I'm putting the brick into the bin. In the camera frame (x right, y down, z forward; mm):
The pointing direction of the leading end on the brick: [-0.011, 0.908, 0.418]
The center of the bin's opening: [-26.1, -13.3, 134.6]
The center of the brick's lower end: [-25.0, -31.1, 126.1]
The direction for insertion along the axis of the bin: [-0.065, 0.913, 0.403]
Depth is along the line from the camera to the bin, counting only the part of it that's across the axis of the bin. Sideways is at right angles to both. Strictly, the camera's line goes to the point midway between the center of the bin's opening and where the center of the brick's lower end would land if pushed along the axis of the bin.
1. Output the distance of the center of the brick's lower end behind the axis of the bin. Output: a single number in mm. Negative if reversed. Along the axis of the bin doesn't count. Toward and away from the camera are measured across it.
-1
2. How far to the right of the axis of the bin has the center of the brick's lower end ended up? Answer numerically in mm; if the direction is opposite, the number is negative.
0
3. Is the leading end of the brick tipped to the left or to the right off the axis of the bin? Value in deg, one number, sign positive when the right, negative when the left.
3
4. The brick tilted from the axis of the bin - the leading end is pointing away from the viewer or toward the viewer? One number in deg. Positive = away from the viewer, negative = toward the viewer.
0
